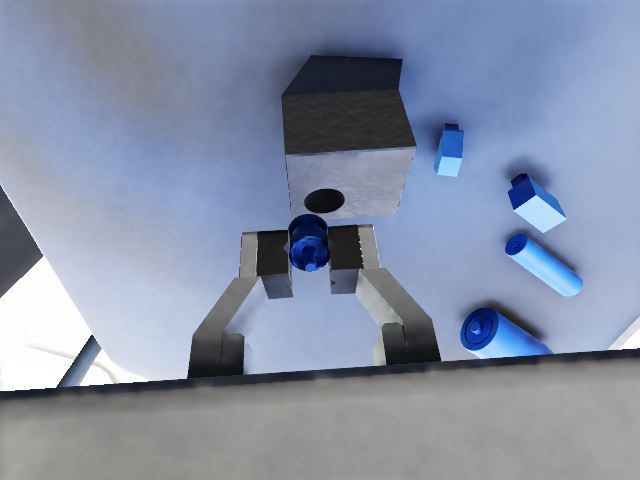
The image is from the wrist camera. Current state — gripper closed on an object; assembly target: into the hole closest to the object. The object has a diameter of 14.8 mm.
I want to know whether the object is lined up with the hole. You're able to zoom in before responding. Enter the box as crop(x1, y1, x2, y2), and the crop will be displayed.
crop(190, 130, 390, 330)
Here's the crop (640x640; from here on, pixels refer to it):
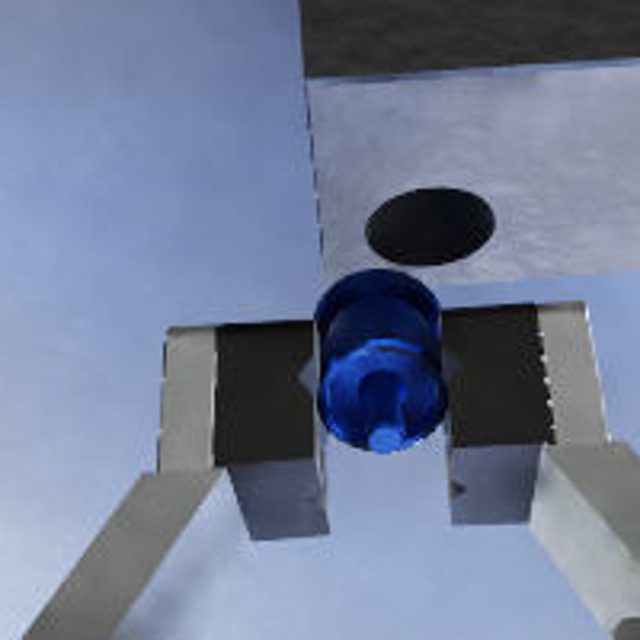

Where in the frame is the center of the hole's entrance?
(430, 229)

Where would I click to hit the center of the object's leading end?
(378, 325)

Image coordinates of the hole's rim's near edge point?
(427, 187)

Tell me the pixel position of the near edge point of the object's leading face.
(371, 266)

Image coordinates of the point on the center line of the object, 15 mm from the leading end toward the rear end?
(382, 397)

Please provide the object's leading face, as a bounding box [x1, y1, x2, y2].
[312, 266, 444, 380]

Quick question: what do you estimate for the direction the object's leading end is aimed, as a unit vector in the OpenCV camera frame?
[-0.05, -0.51, 0.86]

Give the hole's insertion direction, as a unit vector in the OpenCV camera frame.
[-0.09, -0.85, 0.52]

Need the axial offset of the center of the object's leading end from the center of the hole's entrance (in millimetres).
16.9

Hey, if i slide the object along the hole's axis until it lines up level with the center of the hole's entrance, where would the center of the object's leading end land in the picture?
(367, 206)

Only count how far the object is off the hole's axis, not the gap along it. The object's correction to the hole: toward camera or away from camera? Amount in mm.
Away from camera, 5.7 mm.

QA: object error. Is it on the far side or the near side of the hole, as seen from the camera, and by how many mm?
Near side, 5.7 mm

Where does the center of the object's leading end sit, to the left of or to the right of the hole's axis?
left

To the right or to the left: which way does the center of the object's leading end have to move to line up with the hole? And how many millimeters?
7.3 mm right

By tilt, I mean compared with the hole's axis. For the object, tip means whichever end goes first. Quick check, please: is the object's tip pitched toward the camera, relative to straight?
No
